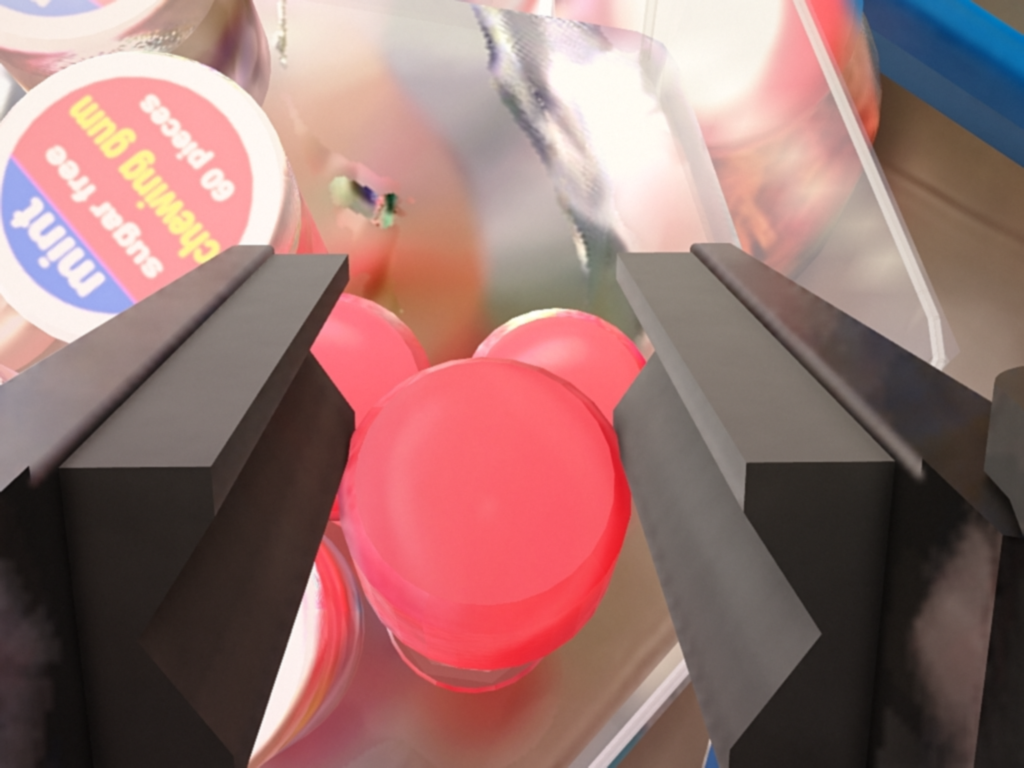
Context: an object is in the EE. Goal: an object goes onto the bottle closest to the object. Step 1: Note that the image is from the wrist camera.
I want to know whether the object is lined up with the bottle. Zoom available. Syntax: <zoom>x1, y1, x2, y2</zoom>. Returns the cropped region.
<zoom>220, 288, 700, 768</zoom>
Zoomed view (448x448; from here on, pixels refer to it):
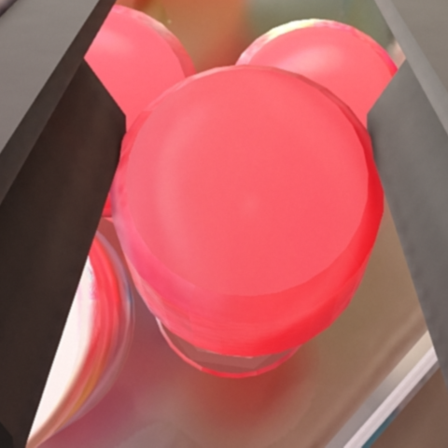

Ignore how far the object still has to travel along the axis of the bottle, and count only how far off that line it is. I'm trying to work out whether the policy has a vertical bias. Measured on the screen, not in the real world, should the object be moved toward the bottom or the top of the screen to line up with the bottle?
Bottom

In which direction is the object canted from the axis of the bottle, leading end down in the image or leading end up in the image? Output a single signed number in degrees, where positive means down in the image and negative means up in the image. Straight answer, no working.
14

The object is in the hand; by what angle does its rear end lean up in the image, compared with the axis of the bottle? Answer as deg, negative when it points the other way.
14

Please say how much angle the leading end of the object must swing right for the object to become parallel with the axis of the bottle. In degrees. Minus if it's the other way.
0

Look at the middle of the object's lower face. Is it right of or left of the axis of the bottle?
Right

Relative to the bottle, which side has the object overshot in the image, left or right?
Right

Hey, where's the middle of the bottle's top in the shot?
(233, 288)

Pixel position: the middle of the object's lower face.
(247, 234)

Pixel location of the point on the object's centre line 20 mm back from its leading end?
(247, 174)

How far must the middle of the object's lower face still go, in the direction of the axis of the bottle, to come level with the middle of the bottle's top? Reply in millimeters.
Hard to tell from nearly end-on: probably 21 to 39 mm. A side view would help.

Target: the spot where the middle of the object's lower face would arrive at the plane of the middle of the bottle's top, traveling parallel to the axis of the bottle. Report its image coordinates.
(248, 249)
